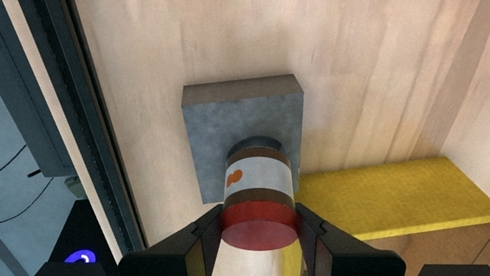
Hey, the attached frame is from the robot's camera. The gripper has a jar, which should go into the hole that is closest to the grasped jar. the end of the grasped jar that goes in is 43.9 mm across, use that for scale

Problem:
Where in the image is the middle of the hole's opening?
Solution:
[256, 160]
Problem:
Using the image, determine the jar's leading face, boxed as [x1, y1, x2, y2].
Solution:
[227, 144, 289, 181]
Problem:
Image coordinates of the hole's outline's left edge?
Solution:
[226, 167]
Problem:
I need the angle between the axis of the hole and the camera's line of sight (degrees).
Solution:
42 degrees
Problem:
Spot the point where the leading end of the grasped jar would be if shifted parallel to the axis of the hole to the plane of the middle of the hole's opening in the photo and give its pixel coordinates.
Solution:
[256, 157]
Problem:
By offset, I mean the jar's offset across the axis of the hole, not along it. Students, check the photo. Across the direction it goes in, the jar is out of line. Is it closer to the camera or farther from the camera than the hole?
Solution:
Closer
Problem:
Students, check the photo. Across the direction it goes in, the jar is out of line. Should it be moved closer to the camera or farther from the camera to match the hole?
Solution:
Farther
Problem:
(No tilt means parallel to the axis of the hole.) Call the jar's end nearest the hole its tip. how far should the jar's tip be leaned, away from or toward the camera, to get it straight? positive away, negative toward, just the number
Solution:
+12°
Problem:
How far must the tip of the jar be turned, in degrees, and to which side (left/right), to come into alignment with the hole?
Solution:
10 degrees, left
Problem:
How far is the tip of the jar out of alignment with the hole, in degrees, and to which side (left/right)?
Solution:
10 degrees, right
